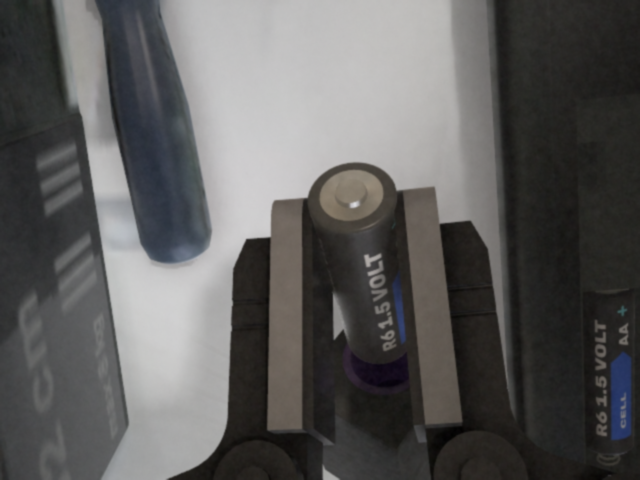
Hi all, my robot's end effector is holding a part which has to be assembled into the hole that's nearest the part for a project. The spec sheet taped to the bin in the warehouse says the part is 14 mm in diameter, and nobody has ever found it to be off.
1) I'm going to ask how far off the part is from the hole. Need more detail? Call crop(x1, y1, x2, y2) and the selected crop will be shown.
crop(260, 150, 580, 470)
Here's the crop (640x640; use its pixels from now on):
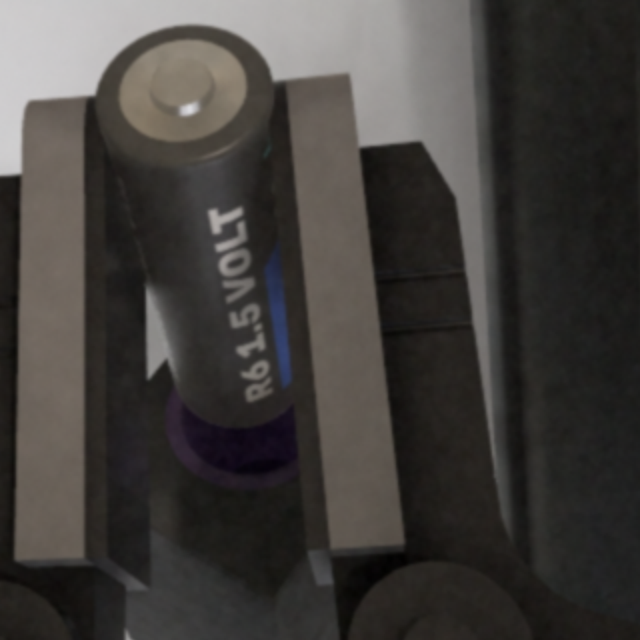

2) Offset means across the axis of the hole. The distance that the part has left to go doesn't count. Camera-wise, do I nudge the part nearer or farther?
nearer

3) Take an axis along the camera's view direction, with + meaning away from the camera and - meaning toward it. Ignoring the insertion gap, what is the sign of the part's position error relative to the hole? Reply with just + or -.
+

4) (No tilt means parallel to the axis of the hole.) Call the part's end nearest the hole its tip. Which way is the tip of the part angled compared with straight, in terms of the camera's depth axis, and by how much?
Away from the camera, 8°

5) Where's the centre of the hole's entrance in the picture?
(250,412)

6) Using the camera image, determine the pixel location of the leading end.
(239,369)

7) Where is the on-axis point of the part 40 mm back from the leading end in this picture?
(195,151)

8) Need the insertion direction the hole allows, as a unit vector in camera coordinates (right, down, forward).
[0.17, 0.67, 0.73]

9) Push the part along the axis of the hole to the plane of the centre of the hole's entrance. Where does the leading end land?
(244,394)

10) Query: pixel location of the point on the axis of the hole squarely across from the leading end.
(245,388)
